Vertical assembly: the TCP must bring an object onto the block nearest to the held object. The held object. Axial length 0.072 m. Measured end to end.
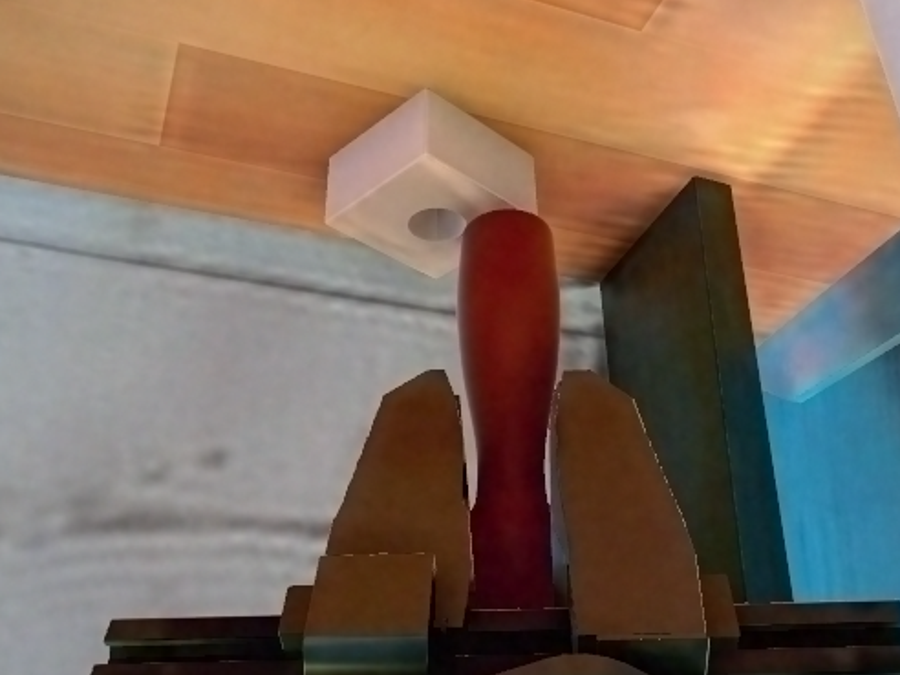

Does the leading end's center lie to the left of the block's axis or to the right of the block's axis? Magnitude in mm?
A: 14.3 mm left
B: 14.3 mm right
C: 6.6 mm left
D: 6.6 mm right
B
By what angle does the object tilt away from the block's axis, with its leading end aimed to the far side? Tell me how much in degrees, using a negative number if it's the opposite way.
5
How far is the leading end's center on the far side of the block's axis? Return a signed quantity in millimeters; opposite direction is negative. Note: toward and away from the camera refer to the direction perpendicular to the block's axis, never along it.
-4.2
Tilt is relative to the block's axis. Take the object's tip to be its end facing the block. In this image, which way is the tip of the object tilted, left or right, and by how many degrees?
Right, 2 degrees
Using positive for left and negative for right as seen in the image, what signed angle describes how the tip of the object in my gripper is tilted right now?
-2°
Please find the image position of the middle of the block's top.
x=431, y=223
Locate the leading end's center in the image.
x=507, y=237
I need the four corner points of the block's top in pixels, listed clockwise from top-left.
x=322, y=224, x=426, y=154, x=540, y=222, x=436, y=281
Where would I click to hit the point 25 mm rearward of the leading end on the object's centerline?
x=509, y=350
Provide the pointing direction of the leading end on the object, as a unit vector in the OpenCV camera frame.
[-0.01, -0.79, 0.62]
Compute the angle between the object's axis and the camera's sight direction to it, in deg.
51
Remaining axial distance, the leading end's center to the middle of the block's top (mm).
6.6 mm
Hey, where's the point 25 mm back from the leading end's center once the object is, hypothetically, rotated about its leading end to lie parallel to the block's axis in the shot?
x=513, y=356
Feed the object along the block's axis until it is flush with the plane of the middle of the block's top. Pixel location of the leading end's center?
x=506, y=208
